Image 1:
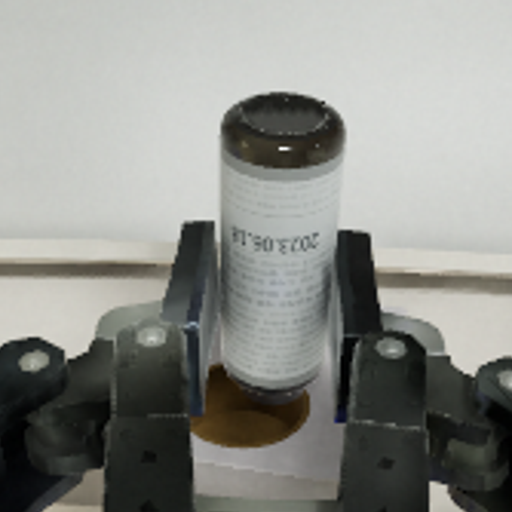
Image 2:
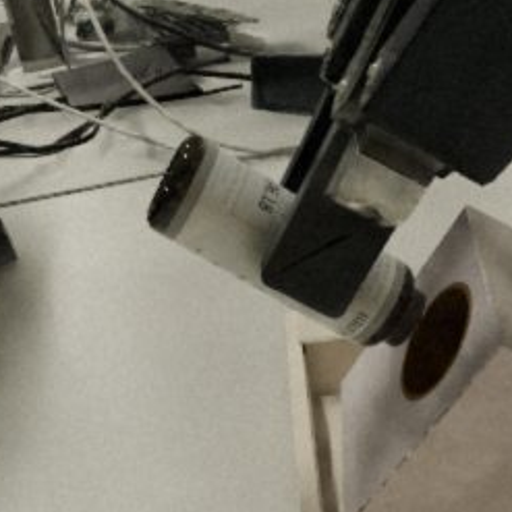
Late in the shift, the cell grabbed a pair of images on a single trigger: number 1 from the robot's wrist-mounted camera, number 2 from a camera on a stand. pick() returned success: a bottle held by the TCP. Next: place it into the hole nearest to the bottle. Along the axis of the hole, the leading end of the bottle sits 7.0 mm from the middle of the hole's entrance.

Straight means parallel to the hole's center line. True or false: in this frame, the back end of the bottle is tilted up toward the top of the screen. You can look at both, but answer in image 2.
True
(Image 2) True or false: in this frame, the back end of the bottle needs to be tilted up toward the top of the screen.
False
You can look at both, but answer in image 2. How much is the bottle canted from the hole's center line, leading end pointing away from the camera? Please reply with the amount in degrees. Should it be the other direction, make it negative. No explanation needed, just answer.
+2
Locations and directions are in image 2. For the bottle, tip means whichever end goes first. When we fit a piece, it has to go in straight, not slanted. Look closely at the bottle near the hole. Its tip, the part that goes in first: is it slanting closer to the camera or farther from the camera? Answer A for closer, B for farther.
B
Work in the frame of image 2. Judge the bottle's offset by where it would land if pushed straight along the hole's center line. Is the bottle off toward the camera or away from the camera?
away from the camera
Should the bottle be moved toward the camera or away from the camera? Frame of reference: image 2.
toward the camera
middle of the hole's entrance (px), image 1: (243, 402)
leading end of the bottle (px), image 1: (272, 380)
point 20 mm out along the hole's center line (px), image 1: (243, 334)
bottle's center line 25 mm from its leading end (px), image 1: (275, 298)
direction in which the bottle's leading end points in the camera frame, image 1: [-0.07, 0.72, 0.69]
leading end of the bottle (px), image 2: (406, 319)
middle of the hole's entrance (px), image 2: (434, 341)
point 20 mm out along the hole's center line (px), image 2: (366, 311)
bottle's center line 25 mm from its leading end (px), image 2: (326, 272)
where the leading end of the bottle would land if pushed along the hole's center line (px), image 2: (429, 329)
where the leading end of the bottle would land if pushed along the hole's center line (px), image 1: (271, 402)
